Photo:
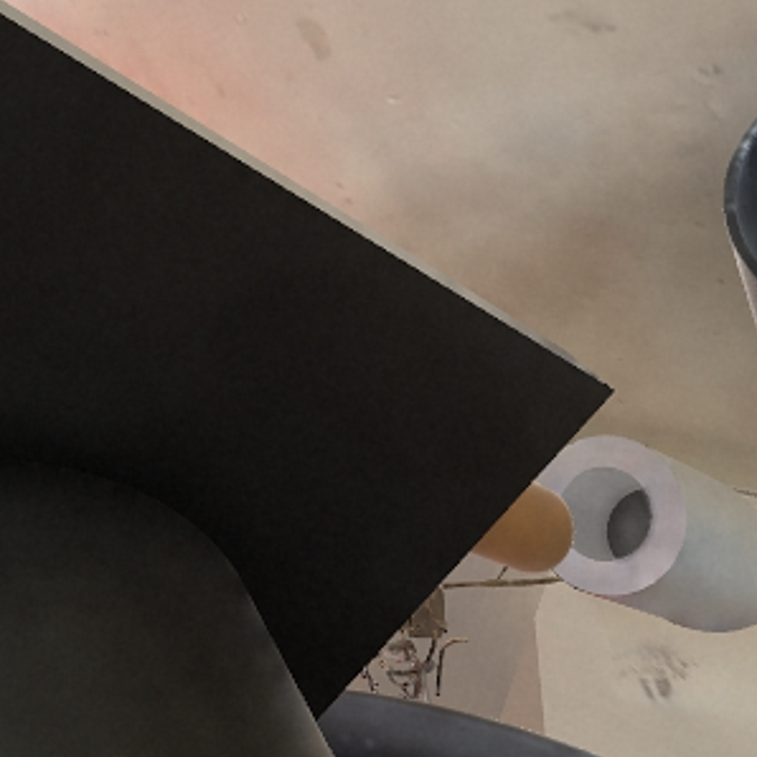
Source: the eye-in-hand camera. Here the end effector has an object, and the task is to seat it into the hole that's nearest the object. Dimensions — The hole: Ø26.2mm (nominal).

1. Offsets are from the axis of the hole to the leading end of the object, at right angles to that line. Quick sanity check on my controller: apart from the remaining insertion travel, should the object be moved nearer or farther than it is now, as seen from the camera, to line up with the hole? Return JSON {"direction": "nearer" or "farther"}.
{"direction": "farther"}

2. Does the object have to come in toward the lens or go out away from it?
out

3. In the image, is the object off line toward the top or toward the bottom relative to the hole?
Toward the bottom

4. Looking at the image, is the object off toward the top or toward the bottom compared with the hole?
It's off toward the bottom of the image.
